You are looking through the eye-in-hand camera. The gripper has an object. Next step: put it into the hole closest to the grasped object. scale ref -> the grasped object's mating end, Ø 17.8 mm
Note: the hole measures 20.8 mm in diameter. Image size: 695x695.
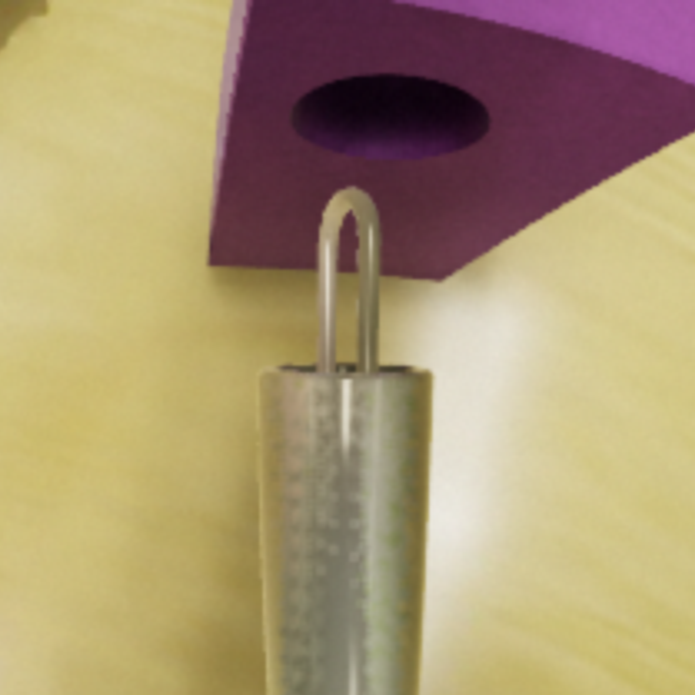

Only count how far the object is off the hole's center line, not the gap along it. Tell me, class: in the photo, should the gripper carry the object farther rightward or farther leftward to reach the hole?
It should carry it farther rightward.
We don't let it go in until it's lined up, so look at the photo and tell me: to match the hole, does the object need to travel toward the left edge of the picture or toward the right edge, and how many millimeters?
Toward the right edge, 4.0 mm
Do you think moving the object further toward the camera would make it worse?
Yes
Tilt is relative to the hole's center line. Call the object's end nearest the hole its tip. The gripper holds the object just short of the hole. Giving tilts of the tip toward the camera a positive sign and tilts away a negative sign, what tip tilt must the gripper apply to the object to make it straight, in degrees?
-11°
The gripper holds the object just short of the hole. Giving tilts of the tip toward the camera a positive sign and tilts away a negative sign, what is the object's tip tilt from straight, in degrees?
+11°
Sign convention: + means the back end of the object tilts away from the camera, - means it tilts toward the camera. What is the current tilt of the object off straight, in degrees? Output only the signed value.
+11
